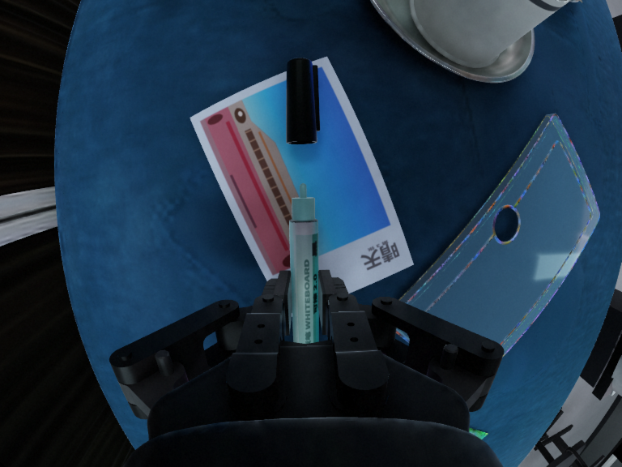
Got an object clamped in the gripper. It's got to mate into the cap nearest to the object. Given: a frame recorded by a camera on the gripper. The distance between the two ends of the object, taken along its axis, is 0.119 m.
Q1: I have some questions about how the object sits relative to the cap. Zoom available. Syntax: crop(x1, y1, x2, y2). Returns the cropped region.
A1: crop(190, 110, 360, 280)
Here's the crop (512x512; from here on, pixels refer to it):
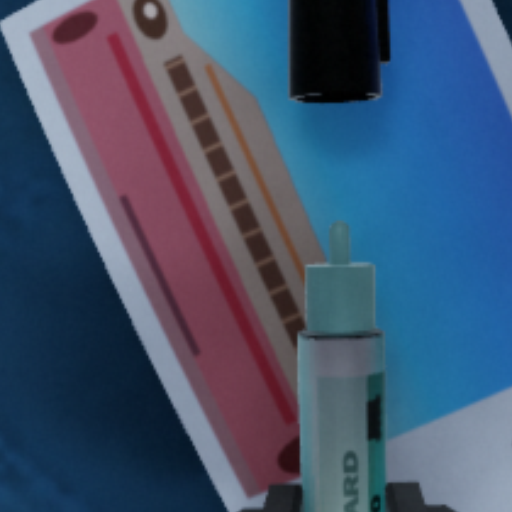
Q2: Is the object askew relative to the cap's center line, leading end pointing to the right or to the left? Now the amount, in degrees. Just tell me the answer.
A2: Right, 1.1°
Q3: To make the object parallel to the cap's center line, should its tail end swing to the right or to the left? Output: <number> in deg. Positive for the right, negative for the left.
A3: 1.1
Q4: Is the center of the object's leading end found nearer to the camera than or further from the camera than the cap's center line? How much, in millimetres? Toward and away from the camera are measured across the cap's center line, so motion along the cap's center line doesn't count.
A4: Unclear from this view: probably between 5.0 mm nearer and 11.0 mm further. A closer look or another angle would help.
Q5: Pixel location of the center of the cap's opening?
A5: [335, 98]
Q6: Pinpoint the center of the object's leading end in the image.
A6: [339, 220]
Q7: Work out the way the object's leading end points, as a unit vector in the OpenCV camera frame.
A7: [-0.01, -0.98, -0.18]
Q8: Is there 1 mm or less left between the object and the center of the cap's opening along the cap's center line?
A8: No
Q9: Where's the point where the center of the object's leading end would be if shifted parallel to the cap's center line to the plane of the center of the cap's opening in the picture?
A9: [335, 99]
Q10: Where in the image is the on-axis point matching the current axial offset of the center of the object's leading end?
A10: [339, 220]
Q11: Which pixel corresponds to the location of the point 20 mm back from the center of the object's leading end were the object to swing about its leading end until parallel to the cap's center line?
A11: [343, 331]
